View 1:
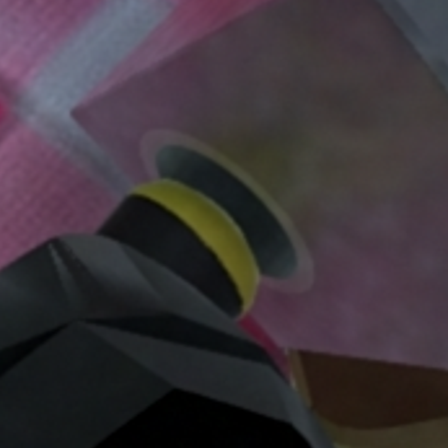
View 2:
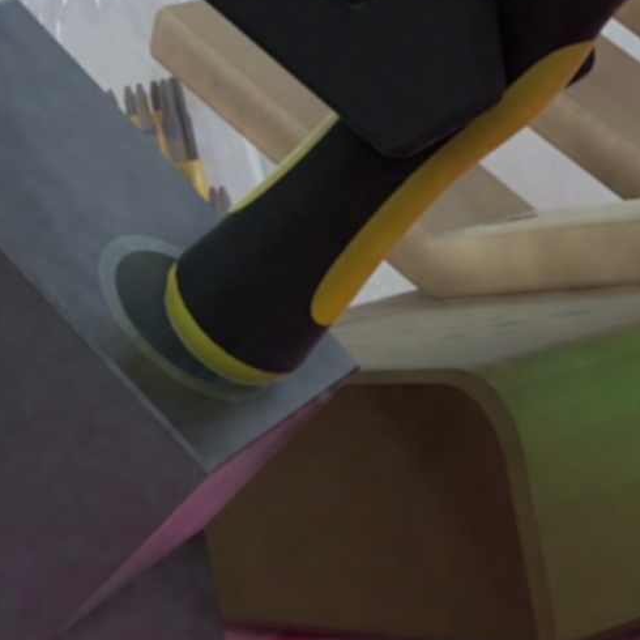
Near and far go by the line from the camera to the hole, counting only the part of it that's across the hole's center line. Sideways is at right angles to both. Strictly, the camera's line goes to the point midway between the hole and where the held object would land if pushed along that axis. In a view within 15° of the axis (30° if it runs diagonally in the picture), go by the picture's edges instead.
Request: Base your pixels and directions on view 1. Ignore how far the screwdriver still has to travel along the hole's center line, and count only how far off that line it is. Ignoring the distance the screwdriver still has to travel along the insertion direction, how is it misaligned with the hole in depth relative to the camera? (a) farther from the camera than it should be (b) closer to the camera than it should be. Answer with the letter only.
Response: a

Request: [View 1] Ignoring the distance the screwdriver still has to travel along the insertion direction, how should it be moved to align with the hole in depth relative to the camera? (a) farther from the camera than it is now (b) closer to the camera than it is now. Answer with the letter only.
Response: b

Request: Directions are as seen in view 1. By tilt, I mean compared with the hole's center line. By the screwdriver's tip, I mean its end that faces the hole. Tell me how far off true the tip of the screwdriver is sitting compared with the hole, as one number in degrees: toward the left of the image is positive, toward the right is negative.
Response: -3°
